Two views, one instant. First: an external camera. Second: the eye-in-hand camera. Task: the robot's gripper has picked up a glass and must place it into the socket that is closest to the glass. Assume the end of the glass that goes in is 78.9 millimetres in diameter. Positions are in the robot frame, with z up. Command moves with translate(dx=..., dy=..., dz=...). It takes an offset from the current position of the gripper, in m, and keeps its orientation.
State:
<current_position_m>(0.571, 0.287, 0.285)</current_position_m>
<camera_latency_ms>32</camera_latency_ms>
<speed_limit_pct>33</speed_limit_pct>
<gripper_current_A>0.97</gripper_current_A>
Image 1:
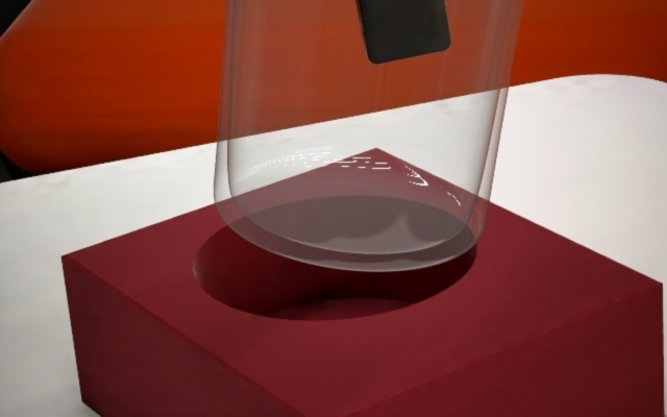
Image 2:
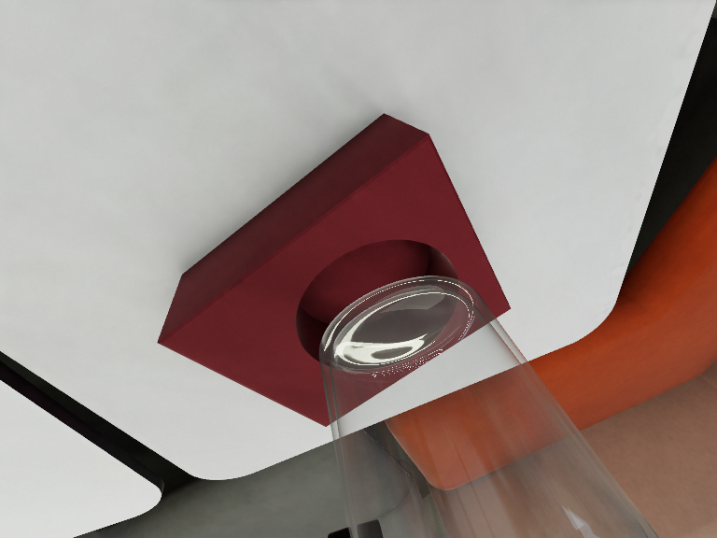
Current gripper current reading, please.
0.97 A
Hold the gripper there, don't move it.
translate(dx=0.000, dy=0.000, dz=0.000)
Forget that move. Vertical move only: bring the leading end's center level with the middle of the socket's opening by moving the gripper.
translate(dx=0.000, dy=0.000, dz=-0.008)
